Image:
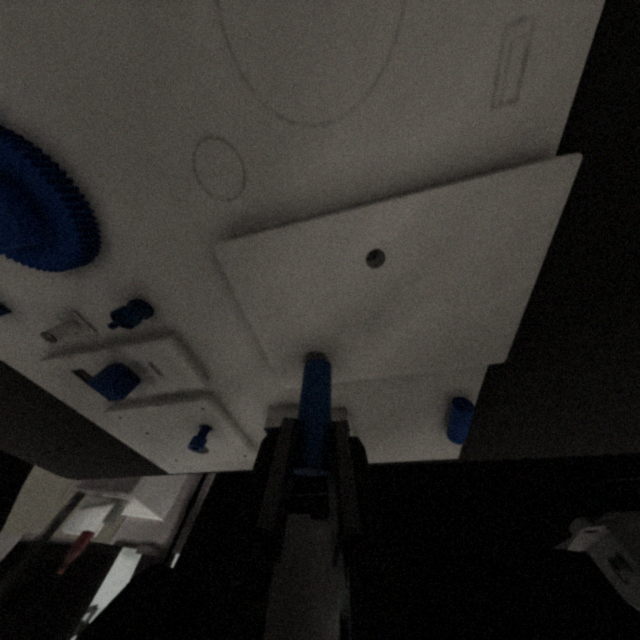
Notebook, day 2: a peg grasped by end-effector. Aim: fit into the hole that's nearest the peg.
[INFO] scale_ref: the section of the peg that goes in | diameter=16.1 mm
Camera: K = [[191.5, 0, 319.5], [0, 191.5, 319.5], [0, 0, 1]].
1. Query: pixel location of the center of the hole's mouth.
(315, 361)
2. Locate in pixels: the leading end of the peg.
(317, 365)
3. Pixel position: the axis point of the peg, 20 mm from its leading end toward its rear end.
(315, 398)
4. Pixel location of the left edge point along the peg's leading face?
(304, 364)
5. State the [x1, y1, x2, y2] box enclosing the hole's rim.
[303, 351, 328, 370]
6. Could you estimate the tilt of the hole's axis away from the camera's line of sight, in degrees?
44.4
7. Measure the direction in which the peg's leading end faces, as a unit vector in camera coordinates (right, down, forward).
[0.04, -0.67, 0.74]
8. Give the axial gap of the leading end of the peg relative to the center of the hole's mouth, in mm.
12
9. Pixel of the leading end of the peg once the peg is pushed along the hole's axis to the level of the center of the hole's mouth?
(318, 351)
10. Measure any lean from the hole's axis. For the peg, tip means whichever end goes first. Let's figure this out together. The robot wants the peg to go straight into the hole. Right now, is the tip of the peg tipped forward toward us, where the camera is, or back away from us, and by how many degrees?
Forward toward us, 10.0 degrees.
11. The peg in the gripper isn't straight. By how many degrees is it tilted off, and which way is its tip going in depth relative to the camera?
10.0°, tip toward the camera
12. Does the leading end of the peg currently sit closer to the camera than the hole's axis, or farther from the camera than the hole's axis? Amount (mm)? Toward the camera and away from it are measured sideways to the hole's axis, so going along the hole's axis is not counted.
8 mm closer
